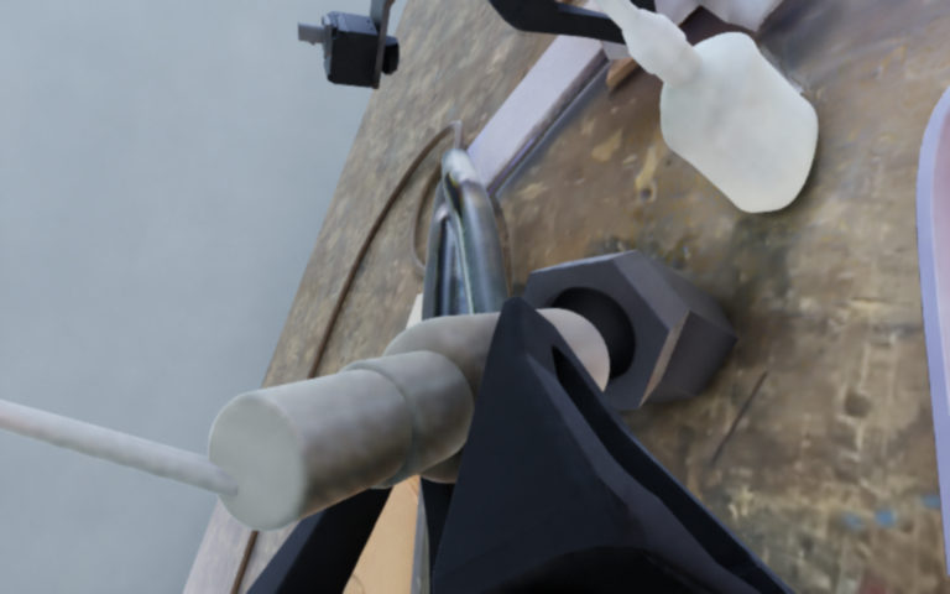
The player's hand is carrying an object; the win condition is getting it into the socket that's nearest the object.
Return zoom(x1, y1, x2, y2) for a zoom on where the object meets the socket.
zoom(270, 74, 790, 594)
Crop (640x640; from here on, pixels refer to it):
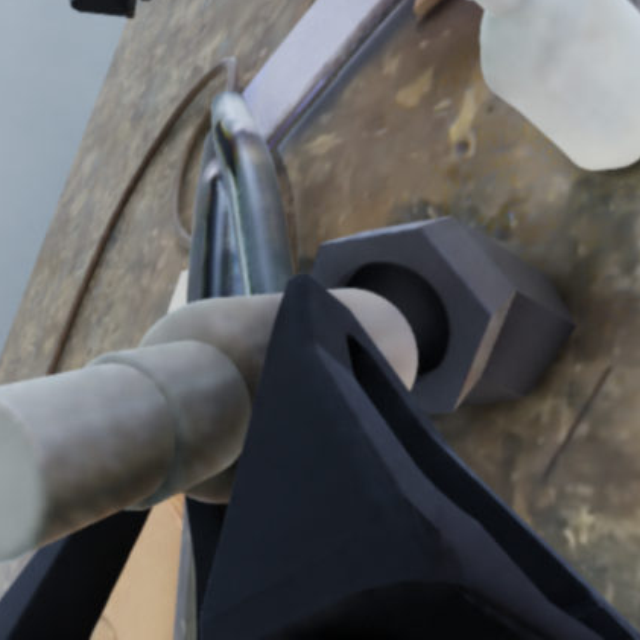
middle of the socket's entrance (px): [383, 326]
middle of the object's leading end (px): [353, 354]
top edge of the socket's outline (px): [385, 261]
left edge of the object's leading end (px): [293, 345]
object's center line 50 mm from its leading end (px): [267, 383]
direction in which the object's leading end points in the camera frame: [0.45, 0.00, 0.89]
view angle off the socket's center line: 23 degrees
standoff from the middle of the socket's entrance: 11.6 mm
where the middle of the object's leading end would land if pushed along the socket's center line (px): [369, 343]
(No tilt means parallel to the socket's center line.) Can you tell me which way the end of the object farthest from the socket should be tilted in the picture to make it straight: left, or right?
Left
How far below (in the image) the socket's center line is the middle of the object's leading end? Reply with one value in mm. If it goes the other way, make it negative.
5.0
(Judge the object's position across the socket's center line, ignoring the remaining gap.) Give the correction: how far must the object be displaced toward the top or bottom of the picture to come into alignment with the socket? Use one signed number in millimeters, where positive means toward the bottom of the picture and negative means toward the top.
-5.0 mm
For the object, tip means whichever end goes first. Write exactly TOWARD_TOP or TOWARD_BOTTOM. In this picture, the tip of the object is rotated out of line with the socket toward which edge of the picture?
TOWARD_BOTTOM
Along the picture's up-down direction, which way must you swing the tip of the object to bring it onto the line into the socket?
Upward
